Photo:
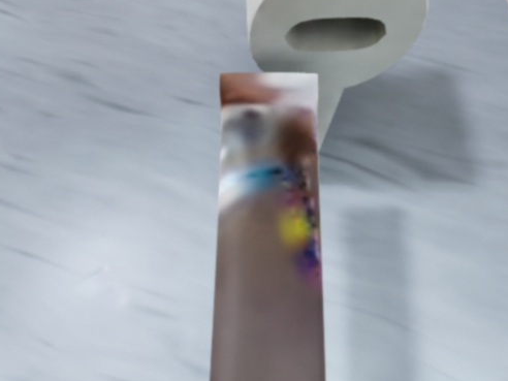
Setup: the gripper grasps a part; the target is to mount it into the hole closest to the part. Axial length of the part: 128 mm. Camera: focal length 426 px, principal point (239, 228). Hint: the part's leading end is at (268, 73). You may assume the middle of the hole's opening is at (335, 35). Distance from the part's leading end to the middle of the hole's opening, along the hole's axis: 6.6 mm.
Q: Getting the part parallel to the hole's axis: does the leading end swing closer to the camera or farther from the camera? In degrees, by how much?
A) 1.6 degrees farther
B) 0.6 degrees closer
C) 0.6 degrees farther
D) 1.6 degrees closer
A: A
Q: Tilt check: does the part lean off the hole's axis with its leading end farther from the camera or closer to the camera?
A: closer
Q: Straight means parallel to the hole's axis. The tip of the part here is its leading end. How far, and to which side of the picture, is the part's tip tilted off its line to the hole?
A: 3.5° to the right
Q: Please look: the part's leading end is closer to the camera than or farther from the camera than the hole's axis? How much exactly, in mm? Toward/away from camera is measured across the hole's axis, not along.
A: farther, 1 mm
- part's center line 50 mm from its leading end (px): (267, 291)
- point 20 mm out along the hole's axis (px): (345, 109)
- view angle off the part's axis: 51.4 degrees
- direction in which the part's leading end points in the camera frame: [0.03, -0.95, 0.32]
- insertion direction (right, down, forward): [-0.03, -0.93, 0.36]
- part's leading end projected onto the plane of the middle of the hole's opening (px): (267, 50)
